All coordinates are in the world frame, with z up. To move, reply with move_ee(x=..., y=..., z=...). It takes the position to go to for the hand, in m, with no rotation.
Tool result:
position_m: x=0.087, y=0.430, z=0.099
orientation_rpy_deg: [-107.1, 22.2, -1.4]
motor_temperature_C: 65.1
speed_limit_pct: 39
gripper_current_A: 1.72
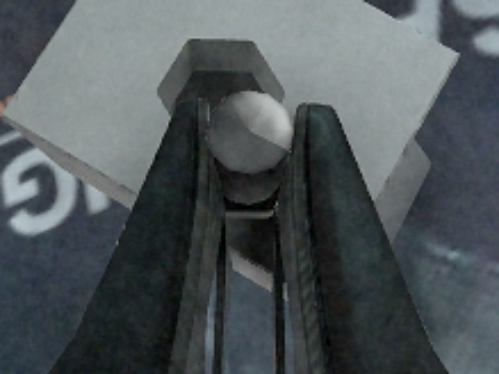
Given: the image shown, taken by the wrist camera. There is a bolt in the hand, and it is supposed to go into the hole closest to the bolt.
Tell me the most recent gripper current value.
1.72 A
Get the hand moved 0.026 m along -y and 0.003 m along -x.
move_ee(x=0.084, y=0.404, z=0.099)
